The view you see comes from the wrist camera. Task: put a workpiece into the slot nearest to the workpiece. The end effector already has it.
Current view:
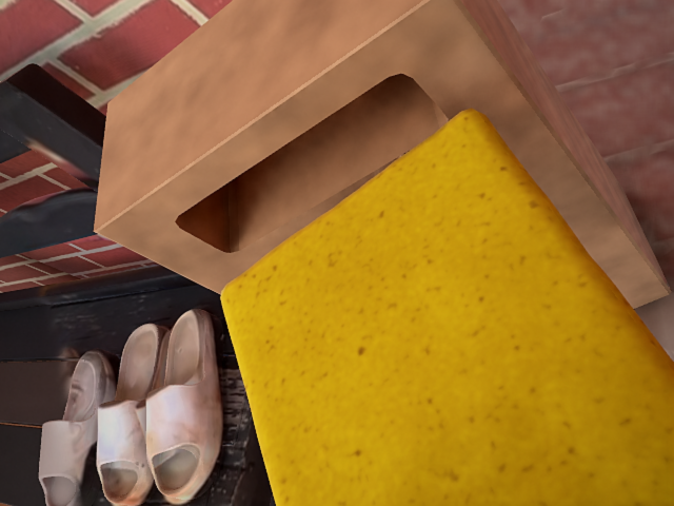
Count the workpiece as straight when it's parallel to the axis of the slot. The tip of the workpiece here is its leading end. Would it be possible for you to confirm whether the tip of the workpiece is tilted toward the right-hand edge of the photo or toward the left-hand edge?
It is tilted toward the left-hand edge.
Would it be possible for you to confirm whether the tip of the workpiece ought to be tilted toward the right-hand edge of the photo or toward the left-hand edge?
It ought to be tilted toward the right-hand edge.
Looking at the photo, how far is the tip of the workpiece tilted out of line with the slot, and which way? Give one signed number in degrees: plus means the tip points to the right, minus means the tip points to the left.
-12°
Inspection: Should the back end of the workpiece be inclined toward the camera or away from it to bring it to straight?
The back end should be inclined 4° away from the camera.
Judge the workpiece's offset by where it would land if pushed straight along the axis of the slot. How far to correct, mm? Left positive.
11.1 mm
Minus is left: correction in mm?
-11.1 mm
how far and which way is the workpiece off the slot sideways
11.1 mm right
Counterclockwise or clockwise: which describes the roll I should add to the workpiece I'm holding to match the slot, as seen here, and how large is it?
Counterclockwise, 5°.
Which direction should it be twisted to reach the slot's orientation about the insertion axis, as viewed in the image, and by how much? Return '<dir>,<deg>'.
counterclockwise,5
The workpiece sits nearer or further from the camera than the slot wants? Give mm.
Nearer, 2.7 mm.
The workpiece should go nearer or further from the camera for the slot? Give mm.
Further, 2.7 mm.
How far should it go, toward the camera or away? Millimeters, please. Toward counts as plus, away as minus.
-2.7 mm
